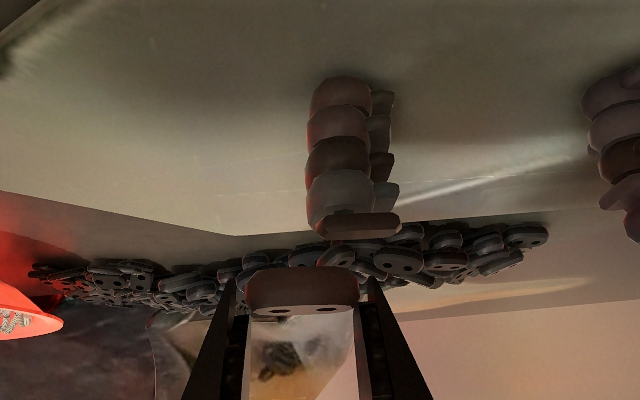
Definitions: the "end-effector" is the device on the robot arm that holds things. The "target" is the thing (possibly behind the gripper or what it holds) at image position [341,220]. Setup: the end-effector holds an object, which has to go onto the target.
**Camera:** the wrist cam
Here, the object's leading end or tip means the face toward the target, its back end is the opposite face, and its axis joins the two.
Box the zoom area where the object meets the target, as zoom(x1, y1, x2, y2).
zoom(130, 130, 380, 380)
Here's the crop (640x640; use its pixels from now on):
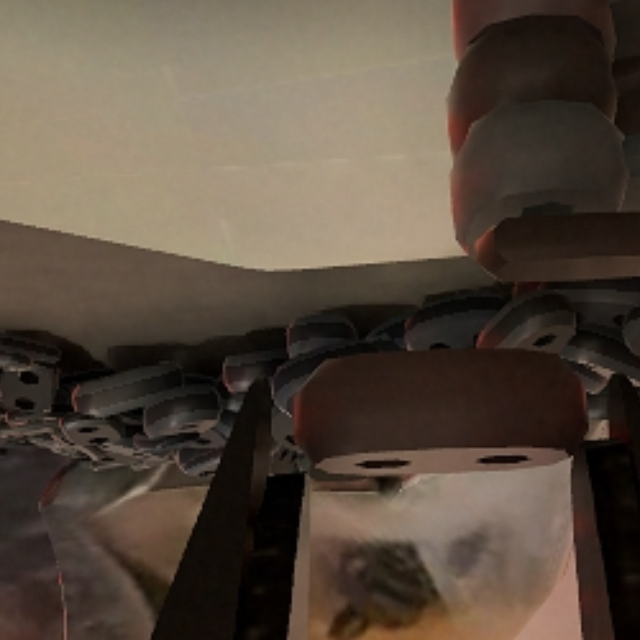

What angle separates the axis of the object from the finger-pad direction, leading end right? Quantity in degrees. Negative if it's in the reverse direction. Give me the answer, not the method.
-1

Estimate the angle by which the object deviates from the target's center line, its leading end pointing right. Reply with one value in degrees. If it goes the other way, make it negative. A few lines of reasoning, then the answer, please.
Leading end at [440, 367]
10 mm back along its center line: [444, 500]
If it were straight, that would be at [448, 499]
The difference has a component of 3.4 px left
At about 13.46 px/mm, that's 3.4 / 13.46 = 0.3 mm
Its back end leans asin(0.3 / 10) = 2° that way, so its leading end points right
So: 2

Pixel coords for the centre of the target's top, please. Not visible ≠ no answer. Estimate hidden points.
[540, 231]

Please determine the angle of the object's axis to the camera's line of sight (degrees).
77°

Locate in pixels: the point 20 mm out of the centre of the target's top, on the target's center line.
[563, 484]

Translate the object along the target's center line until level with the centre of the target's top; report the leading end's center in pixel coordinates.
[432, 238]
